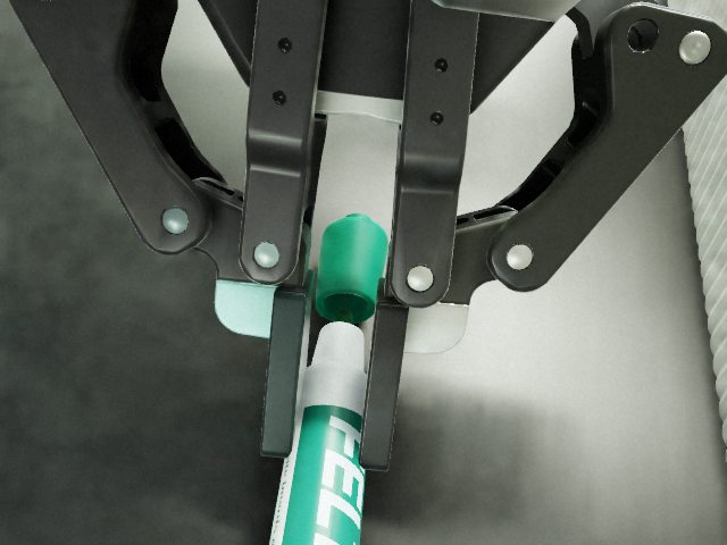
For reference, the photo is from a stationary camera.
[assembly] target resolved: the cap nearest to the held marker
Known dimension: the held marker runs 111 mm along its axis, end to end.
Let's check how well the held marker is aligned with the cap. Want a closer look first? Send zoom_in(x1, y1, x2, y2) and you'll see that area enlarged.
zoom_in(260, 290, 460, 490)
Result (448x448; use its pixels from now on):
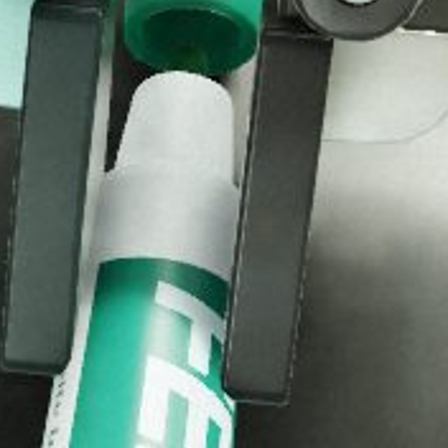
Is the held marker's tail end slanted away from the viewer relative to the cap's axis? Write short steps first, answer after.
Leading end at [189, 51]
30 mm back along its center line: [160, 280]
If it were straight, that would be at [156, 291]
The difference has a component of 10.7 px toward the viewer
At about 4.09 px/mm, that's 10.7 / 4.09 = 2.6 mm
Its tail end leans asin(2.6 / 30) = 5° that way, so its leading end points away from the viewer
=> no
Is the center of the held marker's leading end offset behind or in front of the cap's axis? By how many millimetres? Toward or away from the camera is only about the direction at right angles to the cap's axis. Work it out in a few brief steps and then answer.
Leading end at [189, 51], cap at [190, 40]
Gap along the axis ≈ 2.4 mm
Pushed straight in, it lands at [192, 33]
Its miss has a component of 7.2 px toward the viewer
Scale that way ≈ 4.73 px/mm
Offset = 7.2 / 4.73 = 1.5 mm
=> 1.5 mm in front
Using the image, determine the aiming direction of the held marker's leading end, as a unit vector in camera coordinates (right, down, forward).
[0.08, -0.75, 0.66]
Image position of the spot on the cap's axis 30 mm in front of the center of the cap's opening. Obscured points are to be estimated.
[157, 276]
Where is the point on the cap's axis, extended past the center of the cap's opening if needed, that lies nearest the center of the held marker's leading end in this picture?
[187, 58]
